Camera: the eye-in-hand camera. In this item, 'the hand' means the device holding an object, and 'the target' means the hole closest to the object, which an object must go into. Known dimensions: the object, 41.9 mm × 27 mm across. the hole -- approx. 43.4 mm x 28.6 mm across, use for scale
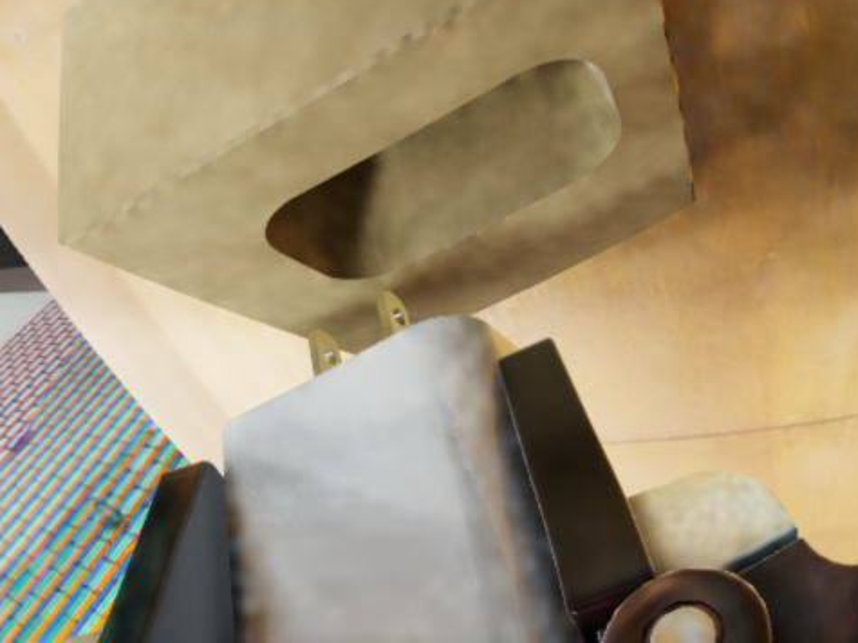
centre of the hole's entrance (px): [452, 188]
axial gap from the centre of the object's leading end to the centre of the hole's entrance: 1.5 mm

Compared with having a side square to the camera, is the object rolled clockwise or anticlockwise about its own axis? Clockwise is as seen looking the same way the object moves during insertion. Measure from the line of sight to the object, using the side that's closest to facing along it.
anticlockwise

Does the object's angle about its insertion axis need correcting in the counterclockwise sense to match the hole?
No.

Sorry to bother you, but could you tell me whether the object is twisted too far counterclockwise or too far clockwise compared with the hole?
Counterclockwise

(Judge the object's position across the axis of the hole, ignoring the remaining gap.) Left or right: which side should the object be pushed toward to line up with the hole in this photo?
right

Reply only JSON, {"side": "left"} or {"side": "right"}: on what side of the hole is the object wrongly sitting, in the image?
{"side": "left"}
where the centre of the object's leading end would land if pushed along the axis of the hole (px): [352, 306]
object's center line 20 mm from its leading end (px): [379, 430]
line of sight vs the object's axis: 55°

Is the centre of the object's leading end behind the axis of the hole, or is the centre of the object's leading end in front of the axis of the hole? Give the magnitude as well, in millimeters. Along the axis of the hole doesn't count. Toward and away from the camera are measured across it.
behind, 26.5 mm
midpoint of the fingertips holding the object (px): [373, 457]

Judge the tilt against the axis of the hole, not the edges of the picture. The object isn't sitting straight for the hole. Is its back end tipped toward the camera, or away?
Toward

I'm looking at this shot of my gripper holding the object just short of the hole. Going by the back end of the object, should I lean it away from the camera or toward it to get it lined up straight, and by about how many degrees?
Away from the camera, 15°
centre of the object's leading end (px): [354, 315]

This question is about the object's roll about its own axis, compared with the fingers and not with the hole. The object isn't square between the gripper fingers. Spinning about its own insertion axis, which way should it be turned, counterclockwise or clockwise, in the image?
clockwise

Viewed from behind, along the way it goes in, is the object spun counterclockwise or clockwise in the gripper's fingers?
counterclockwise

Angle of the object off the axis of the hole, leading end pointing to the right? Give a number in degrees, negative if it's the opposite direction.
0

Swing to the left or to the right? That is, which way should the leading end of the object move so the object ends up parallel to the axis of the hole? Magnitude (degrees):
0°
